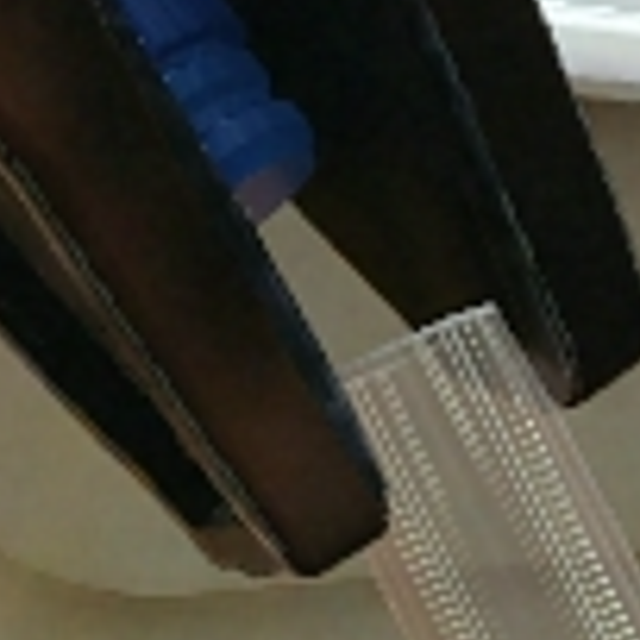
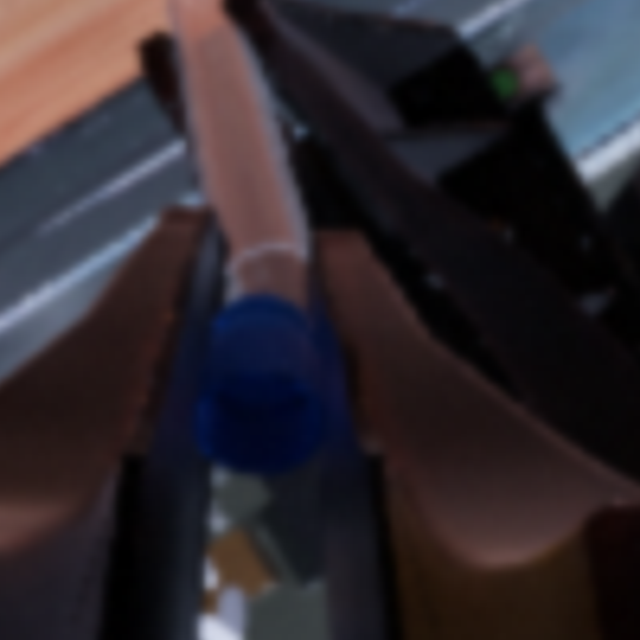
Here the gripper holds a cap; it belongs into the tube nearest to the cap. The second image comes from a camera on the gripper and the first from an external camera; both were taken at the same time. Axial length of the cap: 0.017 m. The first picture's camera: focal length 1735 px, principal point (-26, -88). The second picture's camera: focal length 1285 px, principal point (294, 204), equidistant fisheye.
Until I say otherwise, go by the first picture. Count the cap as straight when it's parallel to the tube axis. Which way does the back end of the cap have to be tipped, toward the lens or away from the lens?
Toward the lens
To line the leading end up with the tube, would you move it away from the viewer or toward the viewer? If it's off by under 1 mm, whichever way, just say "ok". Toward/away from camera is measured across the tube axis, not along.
toward
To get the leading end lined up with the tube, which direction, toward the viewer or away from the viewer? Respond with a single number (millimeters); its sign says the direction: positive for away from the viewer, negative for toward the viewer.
-2.1
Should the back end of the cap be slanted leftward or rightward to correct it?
It should be slanted rightward.
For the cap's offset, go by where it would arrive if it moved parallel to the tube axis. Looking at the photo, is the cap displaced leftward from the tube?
Yes
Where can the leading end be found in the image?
(249, 205)
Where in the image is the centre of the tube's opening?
(396, 352)
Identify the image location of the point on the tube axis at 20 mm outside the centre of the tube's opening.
(232, 23)
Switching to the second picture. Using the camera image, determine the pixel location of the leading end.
(262, 330)
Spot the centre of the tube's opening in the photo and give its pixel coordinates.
(271, 288)
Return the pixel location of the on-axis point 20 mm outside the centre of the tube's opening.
(301, 412)
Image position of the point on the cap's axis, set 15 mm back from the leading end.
(260, 414)
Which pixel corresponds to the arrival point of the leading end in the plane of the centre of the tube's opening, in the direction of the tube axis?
(248, 267)
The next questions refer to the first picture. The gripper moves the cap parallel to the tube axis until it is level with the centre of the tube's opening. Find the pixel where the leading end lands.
(335, 384)
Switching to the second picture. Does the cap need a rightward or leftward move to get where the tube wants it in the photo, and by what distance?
Rightward, 2.0 mm
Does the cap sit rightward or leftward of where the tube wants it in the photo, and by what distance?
Leftward, 2.0 mm
